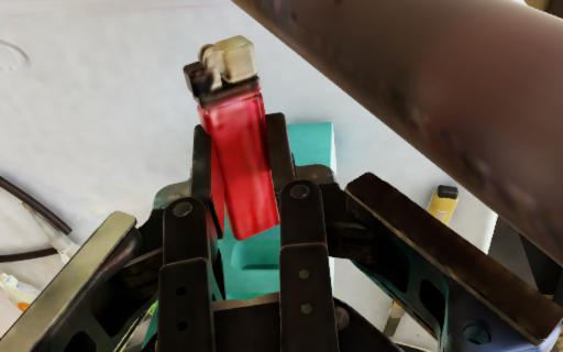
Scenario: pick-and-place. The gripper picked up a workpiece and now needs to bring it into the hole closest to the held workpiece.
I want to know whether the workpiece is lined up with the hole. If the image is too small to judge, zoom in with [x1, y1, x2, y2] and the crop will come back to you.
[50, 42, 360, 352]
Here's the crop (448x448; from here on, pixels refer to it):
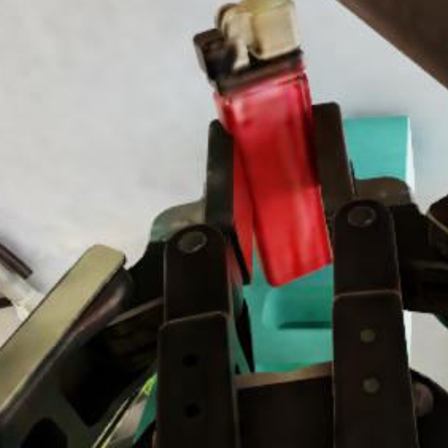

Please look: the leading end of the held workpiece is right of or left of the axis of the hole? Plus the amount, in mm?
left, 0.2 mm

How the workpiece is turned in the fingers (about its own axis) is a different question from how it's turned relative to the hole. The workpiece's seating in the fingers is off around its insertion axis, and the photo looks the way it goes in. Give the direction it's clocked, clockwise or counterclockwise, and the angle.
counterclockwise, 21°

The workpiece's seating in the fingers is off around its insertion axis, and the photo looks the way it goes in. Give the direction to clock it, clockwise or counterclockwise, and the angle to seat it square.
clockwise, 21°

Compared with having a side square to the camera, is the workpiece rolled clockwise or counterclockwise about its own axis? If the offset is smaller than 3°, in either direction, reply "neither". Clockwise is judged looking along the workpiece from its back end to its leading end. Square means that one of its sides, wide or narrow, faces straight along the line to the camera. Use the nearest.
counterclockwise

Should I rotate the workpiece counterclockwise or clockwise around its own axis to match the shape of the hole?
clockwise

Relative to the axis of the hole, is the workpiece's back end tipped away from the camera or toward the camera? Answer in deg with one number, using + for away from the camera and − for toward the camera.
+4

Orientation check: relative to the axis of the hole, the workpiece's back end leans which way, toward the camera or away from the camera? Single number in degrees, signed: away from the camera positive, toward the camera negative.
+4

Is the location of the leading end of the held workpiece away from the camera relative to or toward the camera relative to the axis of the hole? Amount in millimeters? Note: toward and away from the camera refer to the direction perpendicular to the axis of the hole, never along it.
away, 4.1 mm

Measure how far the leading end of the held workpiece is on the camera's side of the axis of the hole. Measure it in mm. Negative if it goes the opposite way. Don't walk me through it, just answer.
-4.1

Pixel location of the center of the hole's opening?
[309, 307]

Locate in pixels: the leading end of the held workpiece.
[300, 269]

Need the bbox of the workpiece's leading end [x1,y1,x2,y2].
[260, 246, 339, 293]

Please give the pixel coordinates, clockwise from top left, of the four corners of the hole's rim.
[268, 286], [359, 284], [355, 328], [258, 330]

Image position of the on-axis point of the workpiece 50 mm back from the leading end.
[261, 116]

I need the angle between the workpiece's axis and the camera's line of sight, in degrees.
49°

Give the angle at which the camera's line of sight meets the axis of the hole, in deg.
42°

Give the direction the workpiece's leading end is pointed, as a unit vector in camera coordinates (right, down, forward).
[0.16, 0.80, 0.58]

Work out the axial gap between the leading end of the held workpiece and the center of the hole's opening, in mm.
11.5 mm

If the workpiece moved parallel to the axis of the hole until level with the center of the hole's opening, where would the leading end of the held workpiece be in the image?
[306, 297]

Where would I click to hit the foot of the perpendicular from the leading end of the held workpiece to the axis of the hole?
[303, 279]
